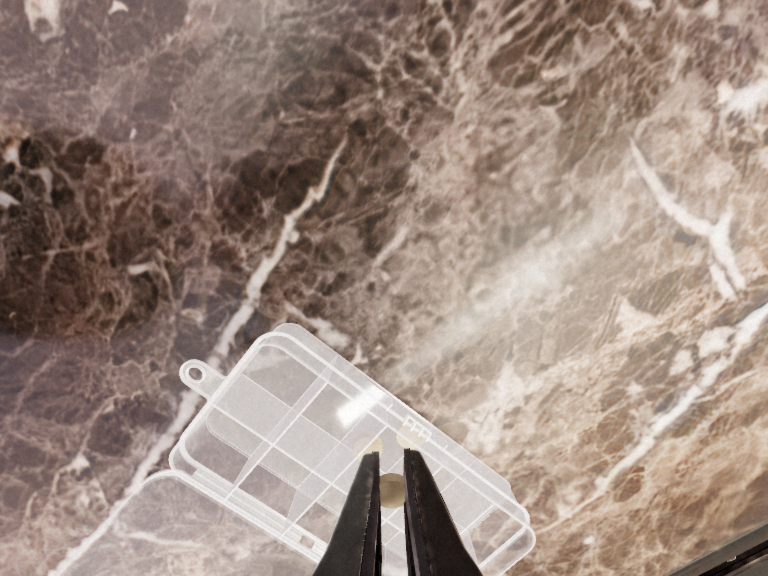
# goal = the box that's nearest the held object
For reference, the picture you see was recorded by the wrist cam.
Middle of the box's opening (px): (386, 474)
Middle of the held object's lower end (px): (391, 482)
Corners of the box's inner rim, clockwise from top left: (387, 426), (441, 465), (385, 519), (332, 484)
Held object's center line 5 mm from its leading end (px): (391, 497)
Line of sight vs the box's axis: 46 degrees
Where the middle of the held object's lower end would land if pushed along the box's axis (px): (391, 474)

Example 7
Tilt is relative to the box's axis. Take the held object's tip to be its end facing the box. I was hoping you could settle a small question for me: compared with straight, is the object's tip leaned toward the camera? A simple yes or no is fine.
Yes

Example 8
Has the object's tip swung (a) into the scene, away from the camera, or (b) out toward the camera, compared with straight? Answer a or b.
b

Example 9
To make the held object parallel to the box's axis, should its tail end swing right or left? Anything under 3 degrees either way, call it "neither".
neither
